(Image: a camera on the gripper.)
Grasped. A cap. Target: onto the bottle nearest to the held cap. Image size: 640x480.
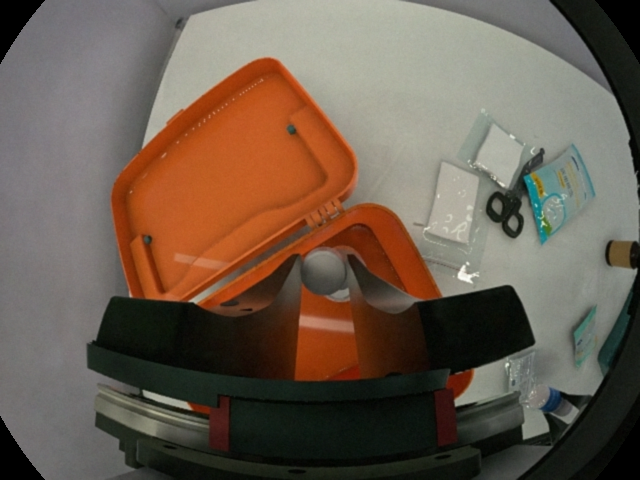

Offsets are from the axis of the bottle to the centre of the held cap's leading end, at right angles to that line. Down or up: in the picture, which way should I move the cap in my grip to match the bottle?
down
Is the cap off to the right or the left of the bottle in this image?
The left
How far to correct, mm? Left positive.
-9.9 mm
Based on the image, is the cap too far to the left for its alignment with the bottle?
Yes
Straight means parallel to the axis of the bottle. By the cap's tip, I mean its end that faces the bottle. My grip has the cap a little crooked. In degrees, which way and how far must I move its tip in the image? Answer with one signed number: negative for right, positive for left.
-4°
